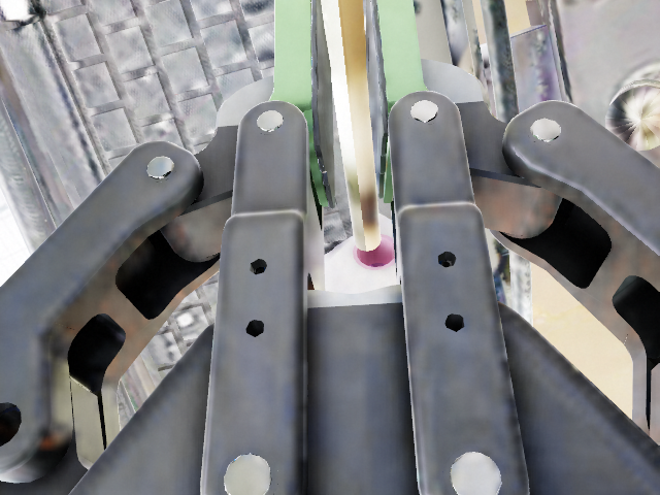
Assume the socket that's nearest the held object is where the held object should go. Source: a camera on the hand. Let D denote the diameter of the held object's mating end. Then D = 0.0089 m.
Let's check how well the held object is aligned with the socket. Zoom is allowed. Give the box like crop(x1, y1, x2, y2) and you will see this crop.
crop(270, 150, 420, 300)
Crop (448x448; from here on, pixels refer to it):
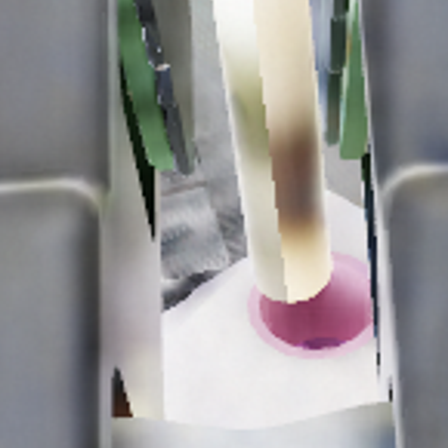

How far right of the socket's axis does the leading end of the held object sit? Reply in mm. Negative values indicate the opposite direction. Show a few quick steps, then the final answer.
Leading end at (291, 269), socket at (317, 303)
Gap along the axis ≈ 6.2 mm
Pushed straight in, it lands at (295, 304)
Its miss has a component of 22.0 px left
Scale that way ≈ 8.82 px/mm
Offset = 22.0 / 8.82 = 2.5 mm
=> -2.5

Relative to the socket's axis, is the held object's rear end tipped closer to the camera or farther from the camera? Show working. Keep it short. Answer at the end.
If it were straight, the held object would be seen about 40° from end-on
It's seen about 37° from end-on
Its rear end leans 40 - 37 = 3° closer to the camera, so its leading end points farther from the camera
=> closer
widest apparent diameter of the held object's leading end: 81 px
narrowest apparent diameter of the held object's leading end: 64 px
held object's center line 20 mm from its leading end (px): (279, 154)
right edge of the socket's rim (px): (376, 298)
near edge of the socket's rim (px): (322, 350)
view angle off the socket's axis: 39°
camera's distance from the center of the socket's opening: 19.9 cm
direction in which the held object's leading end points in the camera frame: [0.11, 0.58, 0.80]
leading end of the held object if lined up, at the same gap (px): (314, 268)
